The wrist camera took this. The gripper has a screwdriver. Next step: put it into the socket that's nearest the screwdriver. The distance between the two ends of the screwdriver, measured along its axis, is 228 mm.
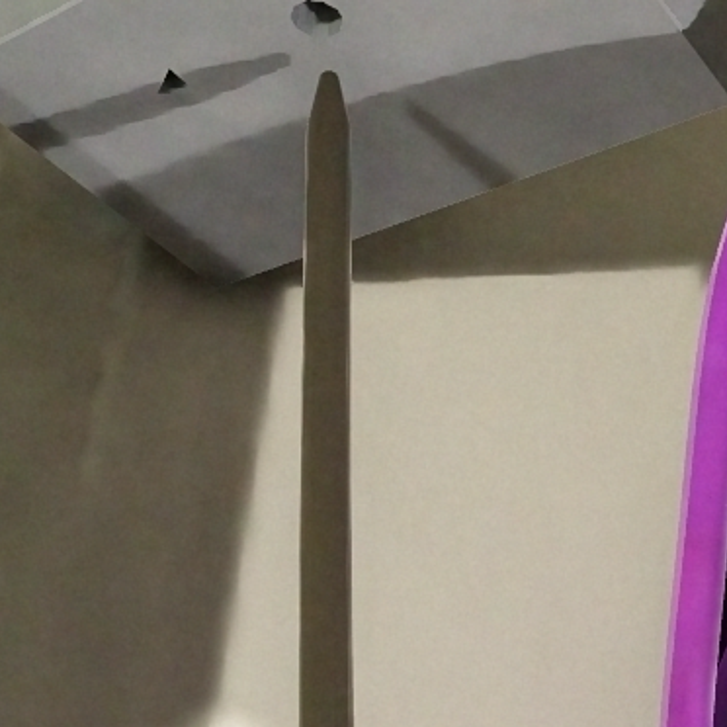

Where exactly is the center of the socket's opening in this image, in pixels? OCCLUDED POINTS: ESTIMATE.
(317, 19)
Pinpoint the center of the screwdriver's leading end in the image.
(329, 78)
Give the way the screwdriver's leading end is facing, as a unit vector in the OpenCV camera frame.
[0.00, -0.88, 0.48]
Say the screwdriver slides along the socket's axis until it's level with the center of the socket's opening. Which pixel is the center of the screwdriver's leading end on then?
(334, 37)
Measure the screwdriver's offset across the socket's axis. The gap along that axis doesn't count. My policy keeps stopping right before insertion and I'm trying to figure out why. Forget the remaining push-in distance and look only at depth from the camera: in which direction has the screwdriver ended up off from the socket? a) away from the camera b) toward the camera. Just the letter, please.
a
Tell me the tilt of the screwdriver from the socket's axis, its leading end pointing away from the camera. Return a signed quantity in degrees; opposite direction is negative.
+11.5
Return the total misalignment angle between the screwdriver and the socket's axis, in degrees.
12.6 deg
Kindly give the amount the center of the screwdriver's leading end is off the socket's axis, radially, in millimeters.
3.7 mm
